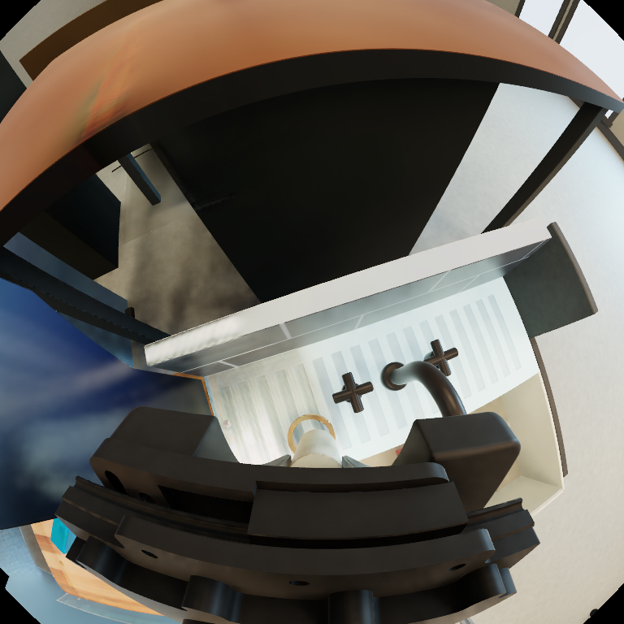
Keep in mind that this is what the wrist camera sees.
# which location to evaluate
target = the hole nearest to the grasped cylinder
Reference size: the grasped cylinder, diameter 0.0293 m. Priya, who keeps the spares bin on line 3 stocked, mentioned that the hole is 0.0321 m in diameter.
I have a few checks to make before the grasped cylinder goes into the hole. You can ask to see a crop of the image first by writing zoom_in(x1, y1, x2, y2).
zoom_in(270, 410, 370, 510)
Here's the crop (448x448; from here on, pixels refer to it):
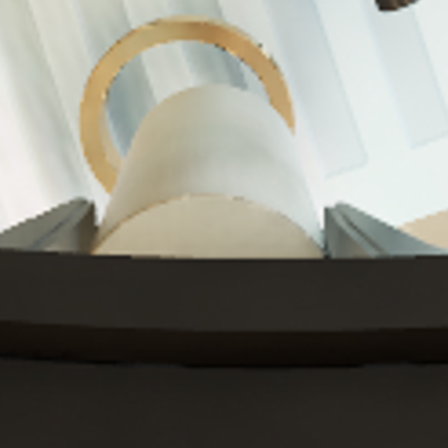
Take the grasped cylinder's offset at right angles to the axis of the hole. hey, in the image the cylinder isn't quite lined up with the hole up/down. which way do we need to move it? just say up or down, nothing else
up
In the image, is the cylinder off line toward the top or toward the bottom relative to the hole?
Toward the bottom
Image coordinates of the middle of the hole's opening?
(186, 124)
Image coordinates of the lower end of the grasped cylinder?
(212, 164)
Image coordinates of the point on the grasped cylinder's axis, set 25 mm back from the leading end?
(212, 195)
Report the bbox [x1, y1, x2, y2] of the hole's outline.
[100, 40, 272, 206]
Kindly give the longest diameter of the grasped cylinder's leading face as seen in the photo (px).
168 px
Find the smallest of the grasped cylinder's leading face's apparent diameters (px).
158 px
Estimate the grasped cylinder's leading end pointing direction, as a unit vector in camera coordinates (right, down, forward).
[0.02, 0.27, 0.96]
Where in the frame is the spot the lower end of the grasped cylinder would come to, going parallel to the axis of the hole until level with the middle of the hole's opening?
(213, 148)
